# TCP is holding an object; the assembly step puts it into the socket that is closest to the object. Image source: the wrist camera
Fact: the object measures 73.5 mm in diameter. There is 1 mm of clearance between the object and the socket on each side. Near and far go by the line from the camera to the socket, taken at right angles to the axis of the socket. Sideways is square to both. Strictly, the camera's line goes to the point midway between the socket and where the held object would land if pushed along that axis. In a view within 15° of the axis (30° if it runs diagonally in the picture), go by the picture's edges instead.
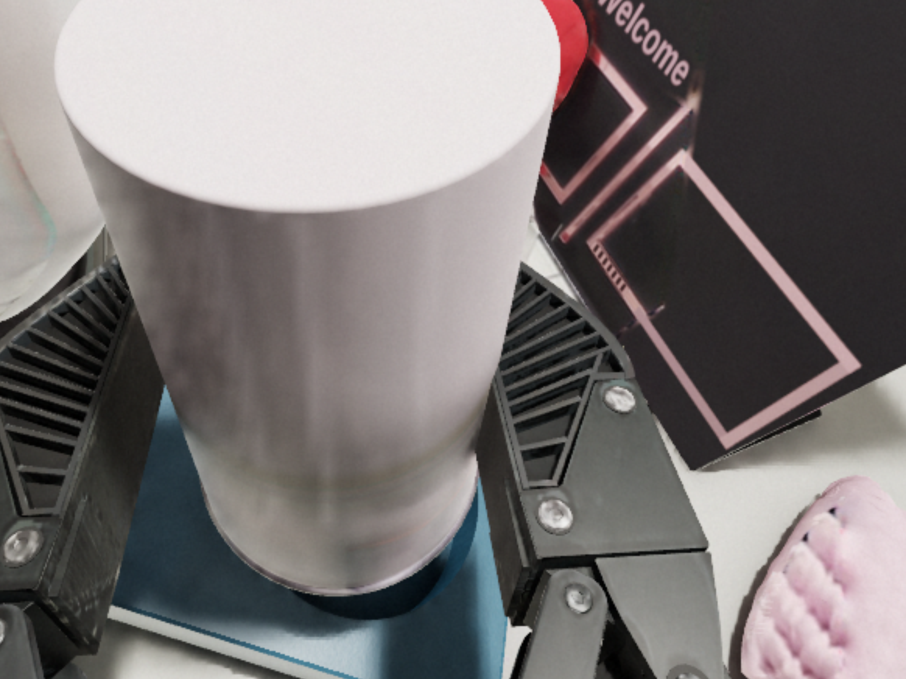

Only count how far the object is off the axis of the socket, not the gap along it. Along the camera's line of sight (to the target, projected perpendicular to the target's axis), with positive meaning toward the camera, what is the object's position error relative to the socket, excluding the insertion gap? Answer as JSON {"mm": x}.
{"mm": 8.0}

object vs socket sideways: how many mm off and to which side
11.8 mm, left

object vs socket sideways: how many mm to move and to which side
11.8 mm, right

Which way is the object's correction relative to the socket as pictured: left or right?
Right

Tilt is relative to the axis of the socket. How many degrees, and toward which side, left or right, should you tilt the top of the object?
11 degrees, right
